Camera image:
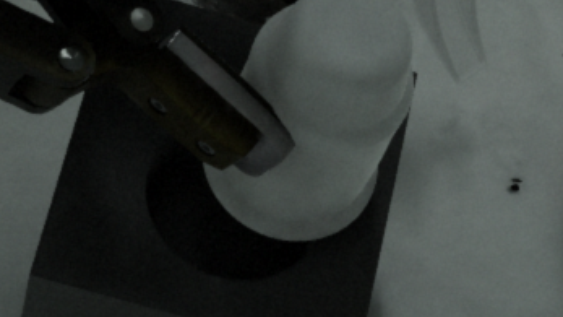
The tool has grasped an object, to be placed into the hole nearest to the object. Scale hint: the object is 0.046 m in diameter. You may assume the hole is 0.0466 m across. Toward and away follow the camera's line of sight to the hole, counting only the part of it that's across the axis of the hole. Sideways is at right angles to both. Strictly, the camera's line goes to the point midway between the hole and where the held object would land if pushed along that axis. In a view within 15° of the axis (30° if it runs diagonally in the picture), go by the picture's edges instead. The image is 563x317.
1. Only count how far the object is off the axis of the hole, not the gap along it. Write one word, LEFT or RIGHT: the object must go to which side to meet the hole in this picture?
LEFT
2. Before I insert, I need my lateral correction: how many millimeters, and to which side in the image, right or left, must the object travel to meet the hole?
8.7 mm, left
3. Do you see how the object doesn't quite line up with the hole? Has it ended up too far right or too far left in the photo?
It's ended up too far right.
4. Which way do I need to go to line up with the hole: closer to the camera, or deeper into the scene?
Closer to the camera.
